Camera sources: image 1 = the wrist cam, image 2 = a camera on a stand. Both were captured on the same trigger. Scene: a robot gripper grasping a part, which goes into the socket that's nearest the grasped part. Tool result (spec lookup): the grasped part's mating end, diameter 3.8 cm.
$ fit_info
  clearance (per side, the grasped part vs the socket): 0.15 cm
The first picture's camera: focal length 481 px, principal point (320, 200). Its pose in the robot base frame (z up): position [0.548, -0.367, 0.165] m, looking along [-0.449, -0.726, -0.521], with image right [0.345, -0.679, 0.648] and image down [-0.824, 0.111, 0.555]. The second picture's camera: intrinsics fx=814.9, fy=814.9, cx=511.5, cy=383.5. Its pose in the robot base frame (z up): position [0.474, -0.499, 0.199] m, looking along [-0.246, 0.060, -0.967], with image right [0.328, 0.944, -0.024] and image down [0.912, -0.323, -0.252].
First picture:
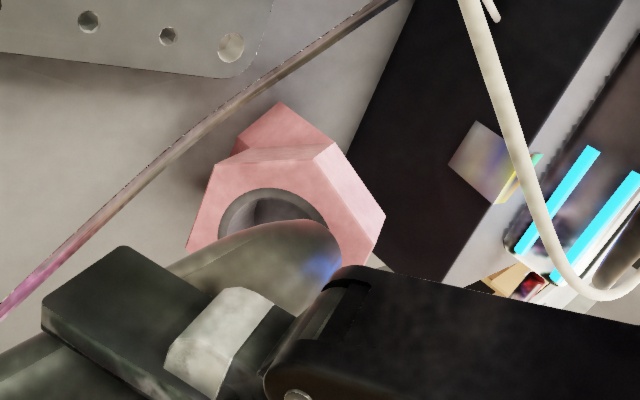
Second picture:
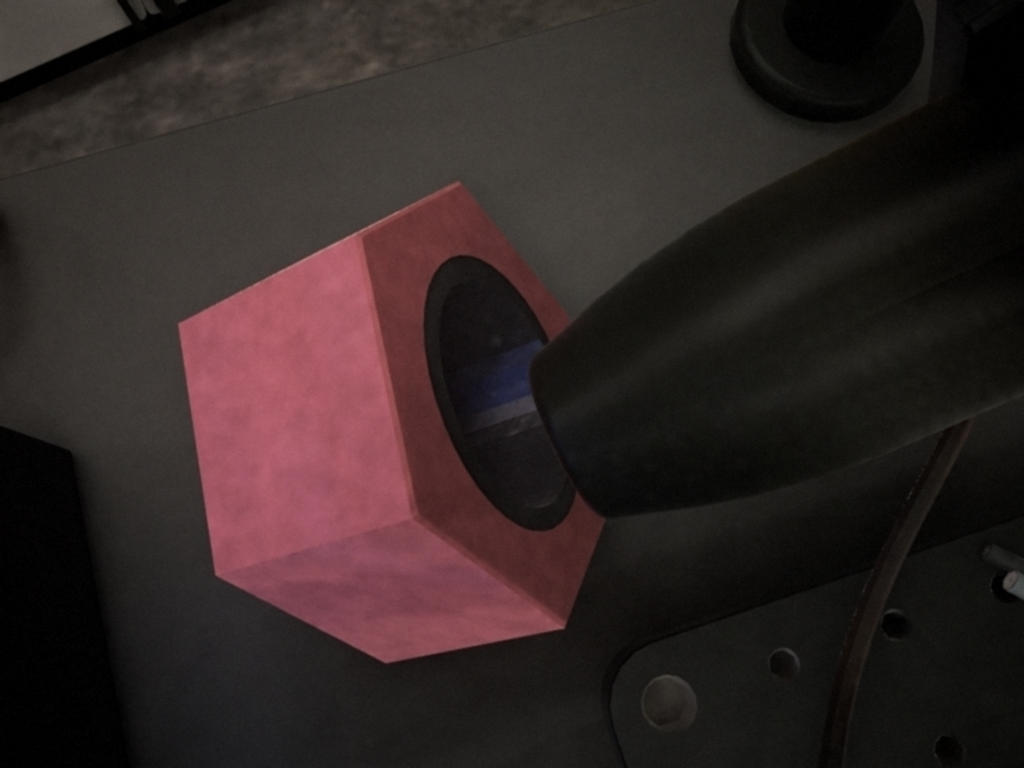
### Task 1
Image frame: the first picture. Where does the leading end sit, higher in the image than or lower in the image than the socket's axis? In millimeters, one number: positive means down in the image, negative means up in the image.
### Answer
-6.0
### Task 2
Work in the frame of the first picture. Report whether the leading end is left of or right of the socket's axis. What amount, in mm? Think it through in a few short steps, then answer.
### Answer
Leading end at (313, 250), socket at (274, 247)
Gap along the axis ≈ 13.8 mm
Pushed straight in, it lands at (322, 237)
Its miss has a component of 48.6 px right
Scale that way ≈ 2.48 px/mm
Offset = 48.6 / 2.48 = 19.6 mm
Answer: 19.6 mm right
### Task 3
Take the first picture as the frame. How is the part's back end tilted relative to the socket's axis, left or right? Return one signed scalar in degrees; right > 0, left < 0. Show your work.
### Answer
Leading end at (313, 250)
50 mm back along its center line: (217, 321)
If it were straight, that would be at (264, 322)
The difference has a component of 50.5 px left
At about 3.54 px/mm, that's 50.5 / 3.54 = 14.3 mm
Its back end leans asin(14.3 / 50) = 17° that way, so its leading end points right
Answer: -17
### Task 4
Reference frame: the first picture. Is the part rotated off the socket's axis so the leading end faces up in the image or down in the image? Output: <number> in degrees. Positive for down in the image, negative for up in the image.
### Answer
-3
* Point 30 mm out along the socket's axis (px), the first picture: (244, 279)
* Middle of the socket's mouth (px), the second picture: (510, 389)
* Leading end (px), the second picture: (561, 441)
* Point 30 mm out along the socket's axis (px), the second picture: (675, 331)
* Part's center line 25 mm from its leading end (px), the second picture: (724, 365)
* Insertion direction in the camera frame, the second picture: [-0.85, 0.30, 0.44]
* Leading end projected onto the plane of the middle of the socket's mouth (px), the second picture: (481, 466)
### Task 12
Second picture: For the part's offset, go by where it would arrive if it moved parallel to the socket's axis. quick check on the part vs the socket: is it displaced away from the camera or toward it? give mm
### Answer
toward the camera, 17.9 mm
